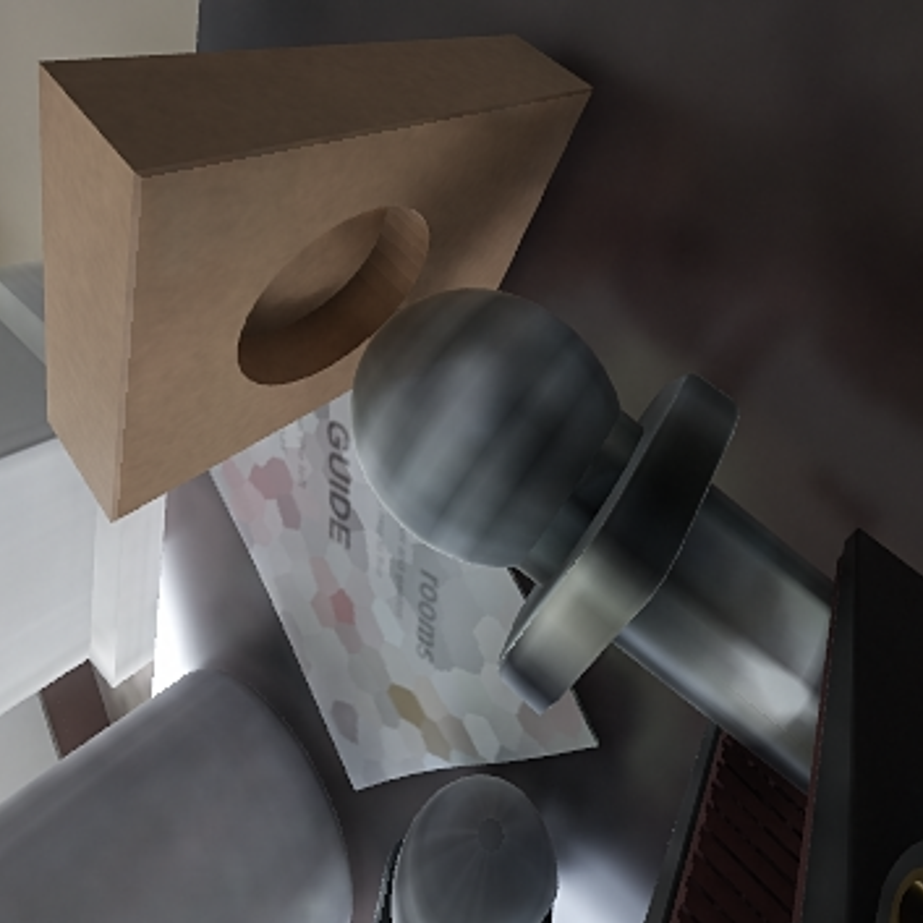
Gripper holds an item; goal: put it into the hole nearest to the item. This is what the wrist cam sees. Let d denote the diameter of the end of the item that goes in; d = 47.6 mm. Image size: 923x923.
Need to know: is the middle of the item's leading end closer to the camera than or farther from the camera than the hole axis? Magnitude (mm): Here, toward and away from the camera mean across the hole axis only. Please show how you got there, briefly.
Leading end at (381, 334), hole at (343, 298)
Gap along the axis ≈ 9.1 mm
Pushed straight in, it lands at (357, 309)
Its miss has a component of 18.3 px farther from the camera
Scale that way ≈ 2.01 px/mm
Offset = 18.3 / 2.01 = 9.1 mm
Answer: 9.1 mm farther
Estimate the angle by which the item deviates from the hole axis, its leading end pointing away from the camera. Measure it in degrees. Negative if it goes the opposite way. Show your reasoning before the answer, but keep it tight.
If it were straight, the item would be seen about 66° from end-on
It's seen about 73° from end-on
Its rear end leans 73 - 66 = 7° farther from the camera, so its leading end points closer to the camera
Answer: -7
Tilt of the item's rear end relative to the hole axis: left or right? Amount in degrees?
7° right
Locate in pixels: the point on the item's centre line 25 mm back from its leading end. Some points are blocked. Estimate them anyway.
(466, 402)
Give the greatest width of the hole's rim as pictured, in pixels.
238
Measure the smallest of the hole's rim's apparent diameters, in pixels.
110
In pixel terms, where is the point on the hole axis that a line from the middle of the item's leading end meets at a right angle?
(368, 324)
